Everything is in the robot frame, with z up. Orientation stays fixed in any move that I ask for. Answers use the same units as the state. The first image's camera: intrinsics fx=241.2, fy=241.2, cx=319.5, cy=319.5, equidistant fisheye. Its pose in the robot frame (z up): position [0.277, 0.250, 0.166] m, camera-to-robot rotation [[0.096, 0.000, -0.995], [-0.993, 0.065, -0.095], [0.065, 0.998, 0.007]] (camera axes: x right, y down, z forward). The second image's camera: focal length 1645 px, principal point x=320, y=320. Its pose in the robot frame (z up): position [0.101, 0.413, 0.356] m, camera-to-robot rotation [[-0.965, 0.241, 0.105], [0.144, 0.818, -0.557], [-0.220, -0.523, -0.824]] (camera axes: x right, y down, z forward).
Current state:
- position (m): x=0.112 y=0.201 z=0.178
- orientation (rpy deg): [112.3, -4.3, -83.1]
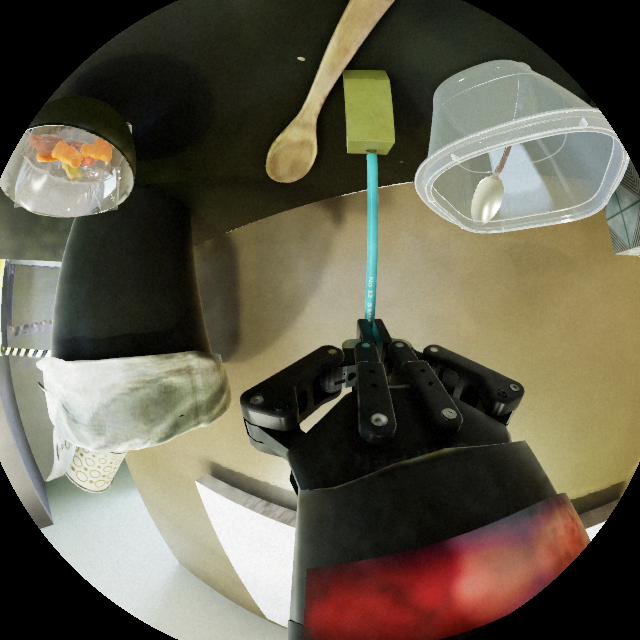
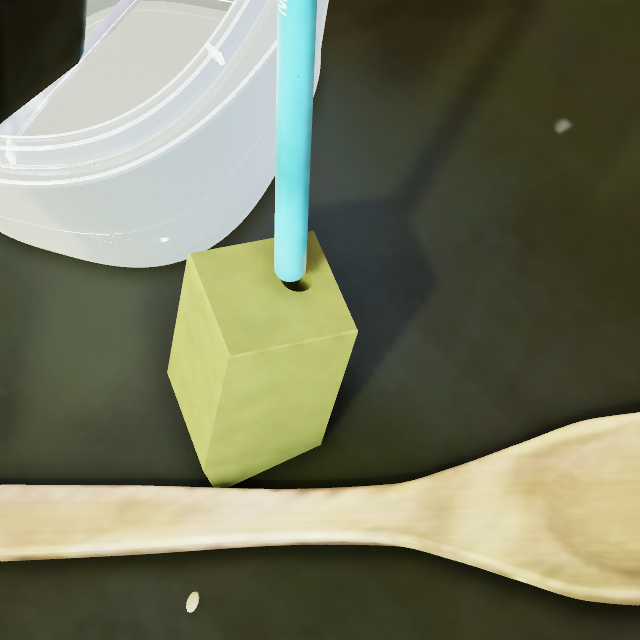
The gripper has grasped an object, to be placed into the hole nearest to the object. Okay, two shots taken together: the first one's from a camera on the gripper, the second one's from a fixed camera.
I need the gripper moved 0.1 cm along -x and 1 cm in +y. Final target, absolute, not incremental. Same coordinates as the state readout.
x=0.111 y=0.211 z=0.178
